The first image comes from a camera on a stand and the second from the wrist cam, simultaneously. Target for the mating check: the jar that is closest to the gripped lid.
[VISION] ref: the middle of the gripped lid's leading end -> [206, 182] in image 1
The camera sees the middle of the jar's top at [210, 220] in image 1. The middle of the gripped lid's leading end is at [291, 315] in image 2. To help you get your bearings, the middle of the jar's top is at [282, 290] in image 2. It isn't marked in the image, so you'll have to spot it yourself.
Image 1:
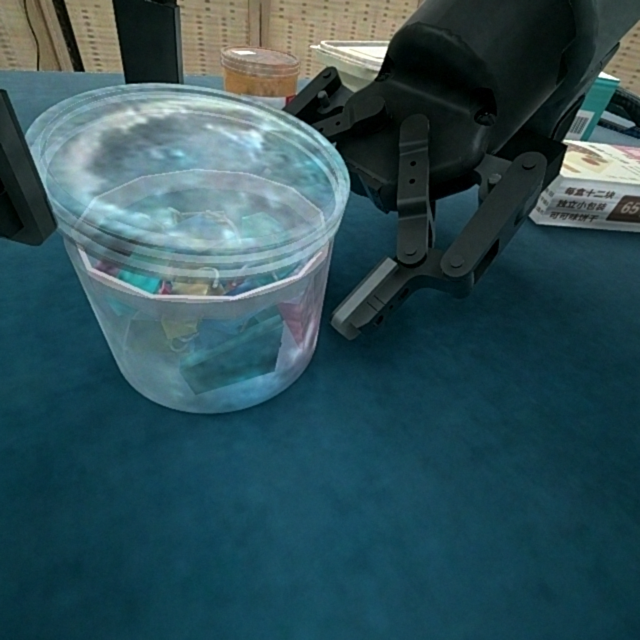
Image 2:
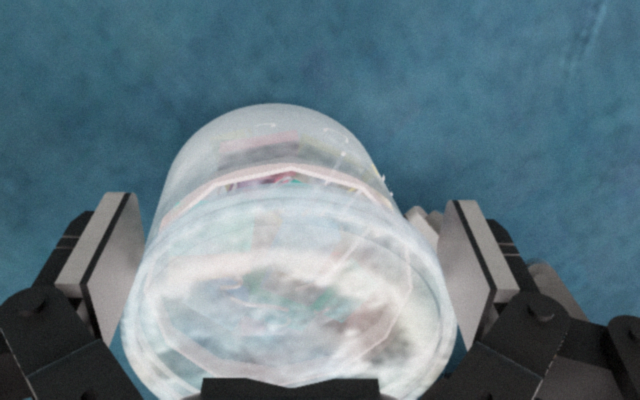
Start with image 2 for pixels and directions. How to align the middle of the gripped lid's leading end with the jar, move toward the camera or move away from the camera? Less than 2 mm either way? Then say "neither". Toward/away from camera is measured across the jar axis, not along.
neither

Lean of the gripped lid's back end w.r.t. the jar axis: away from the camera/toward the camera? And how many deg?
Away, 6 degrees

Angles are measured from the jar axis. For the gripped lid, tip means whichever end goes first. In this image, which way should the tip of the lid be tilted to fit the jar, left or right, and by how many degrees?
Left, 6 degrees

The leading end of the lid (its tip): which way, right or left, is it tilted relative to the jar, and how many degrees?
Right, 6°
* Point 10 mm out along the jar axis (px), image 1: [208, 196]
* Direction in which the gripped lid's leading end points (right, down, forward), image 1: [-0.22, 0.61, 0.76]
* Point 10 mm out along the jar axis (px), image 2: [284, 308]
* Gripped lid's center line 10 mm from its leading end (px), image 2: [290, 339]
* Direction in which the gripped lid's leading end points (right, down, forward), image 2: [-0.03, -0.56, 0.83]
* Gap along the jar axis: 14.4 mm
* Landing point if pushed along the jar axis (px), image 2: [288, 288]
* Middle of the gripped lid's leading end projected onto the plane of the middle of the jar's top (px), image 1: [210, 218]

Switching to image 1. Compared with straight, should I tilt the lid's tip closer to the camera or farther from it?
Closer to the camera.
